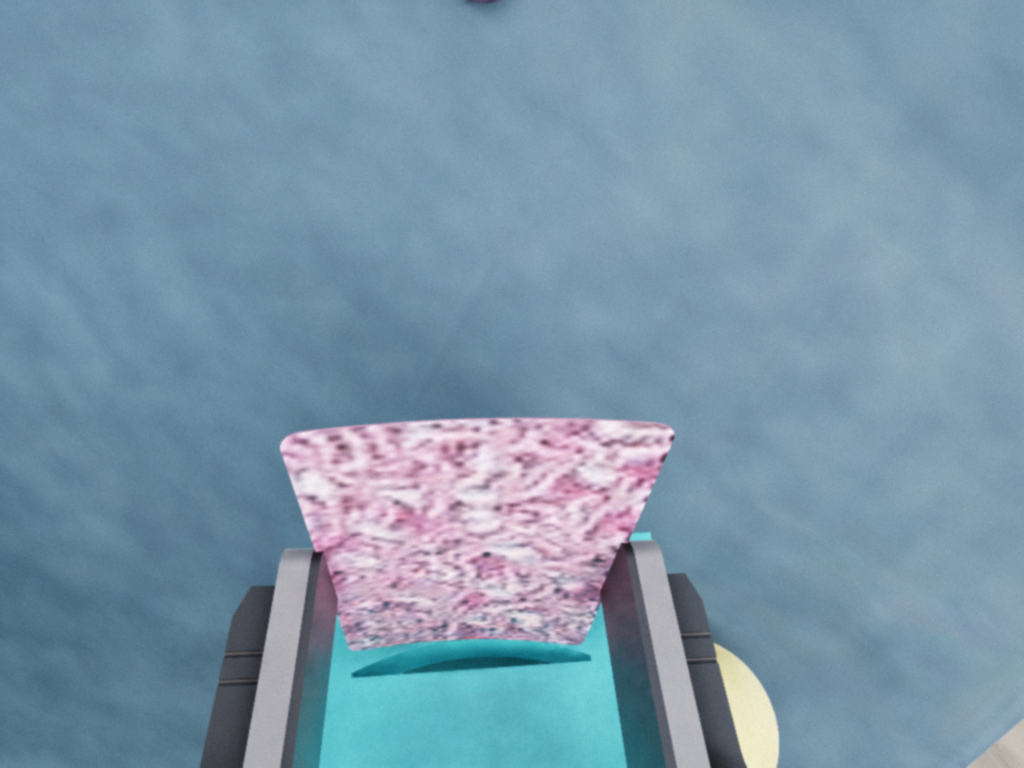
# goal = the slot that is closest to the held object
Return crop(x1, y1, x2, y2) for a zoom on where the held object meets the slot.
crop(190, 298, 660, 768)
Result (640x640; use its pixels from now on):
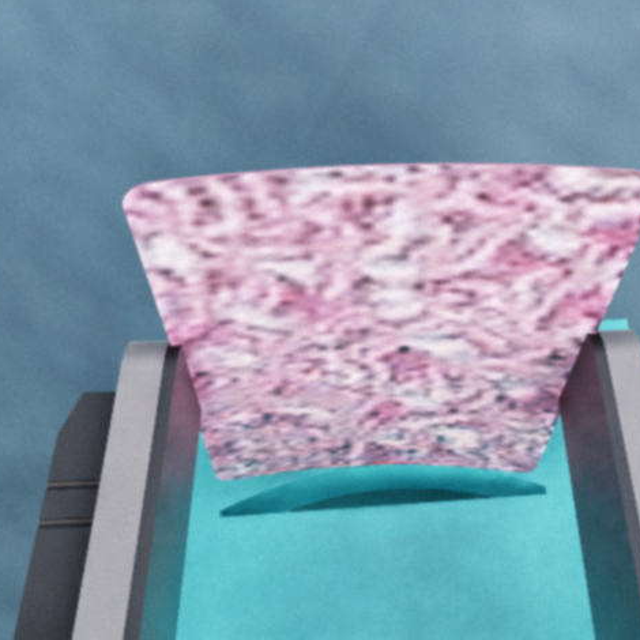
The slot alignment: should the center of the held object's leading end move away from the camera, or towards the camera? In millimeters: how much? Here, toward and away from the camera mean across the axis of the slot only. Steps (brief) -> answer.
Leading end at (378, 470), slot at (383, 484)
Gap along the axis ≈ 9.0 mm
Pushed straight in, it lands at (383, 487)
Its miss has a component of 2.4 px towards the camera
Scale that way ≈ 5.55 px/mm
Offset = 2.4 / 5.55 = 0.4 mm
=> Away, 0.4 mm
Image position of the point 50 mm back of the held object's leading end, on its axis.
(389, 336)
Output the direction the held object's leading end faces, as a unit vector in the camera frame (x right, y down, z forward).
[-0.08, 0.67, 0.74]
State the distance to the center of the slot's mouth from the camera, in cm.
16.8 cm
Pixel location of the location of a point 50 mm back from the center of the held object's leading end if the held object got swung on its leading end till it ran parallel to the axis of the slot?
(345, 339)
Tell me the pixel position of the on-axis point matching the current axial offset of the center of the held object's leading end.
(378, 468)
